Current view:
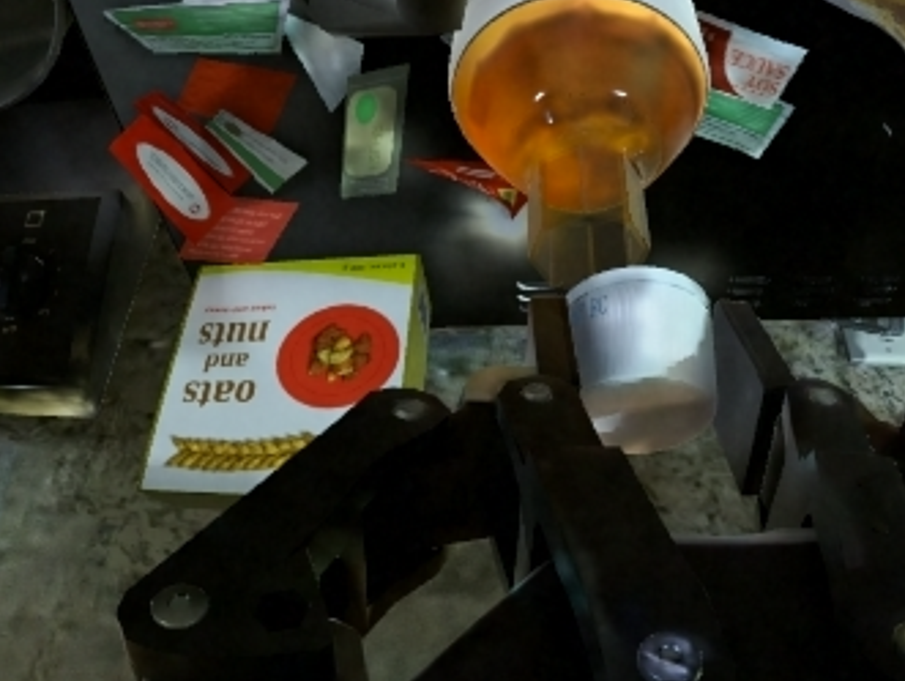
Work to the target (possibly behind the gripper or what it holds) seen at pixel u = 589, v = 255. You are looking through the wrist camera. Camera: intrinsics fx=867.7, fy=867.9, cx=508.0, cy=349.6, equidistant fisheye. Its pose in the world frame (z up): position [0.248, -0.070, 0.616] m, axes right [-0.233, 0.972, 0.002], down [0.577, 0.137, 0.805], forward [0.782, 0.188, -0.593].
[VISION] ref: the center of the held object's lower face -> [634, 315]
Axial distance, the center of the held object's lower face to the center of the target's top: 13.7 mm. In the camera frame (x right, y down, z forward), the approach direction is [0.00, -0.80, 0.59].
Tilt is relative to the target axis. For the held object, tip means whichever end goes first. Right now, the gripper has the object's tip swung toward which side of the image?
Right
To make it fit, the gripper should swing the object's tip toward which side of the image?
Left
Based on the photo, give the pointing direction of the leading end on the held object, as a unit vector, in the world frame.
[-0.04, 0.03, -1.00]
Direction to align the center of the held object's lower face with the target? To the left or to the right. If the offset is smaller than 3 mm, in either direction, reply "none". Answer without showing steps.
left
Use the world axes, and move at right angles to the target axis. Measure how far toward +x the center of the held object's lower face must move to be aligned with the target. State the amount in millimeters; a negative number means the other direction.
-0.8
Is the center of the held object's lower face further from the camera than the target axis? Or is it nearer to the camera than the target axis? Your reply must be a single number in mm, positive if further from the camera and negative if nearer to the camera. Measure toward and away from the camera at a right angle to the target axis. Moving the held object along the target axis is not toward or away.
+4.2
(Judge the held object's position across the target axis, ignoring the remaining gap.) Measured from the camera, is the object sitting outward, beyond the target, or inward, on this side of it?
Outward
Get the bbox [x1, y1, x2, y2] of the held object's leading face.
[558, 266, 709, 357]
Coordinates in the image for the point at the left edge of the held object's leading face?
[558, 319]
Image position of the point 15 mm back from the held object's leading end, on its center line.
[638, 377]
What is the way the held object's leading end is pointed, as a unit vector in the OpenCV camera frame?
[0.04, -0.82, 0.57]
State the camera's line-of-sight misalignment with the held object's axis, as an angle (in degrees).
53.2
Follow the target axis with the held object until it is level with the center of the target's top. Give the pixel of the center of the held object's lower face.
[628, 264]
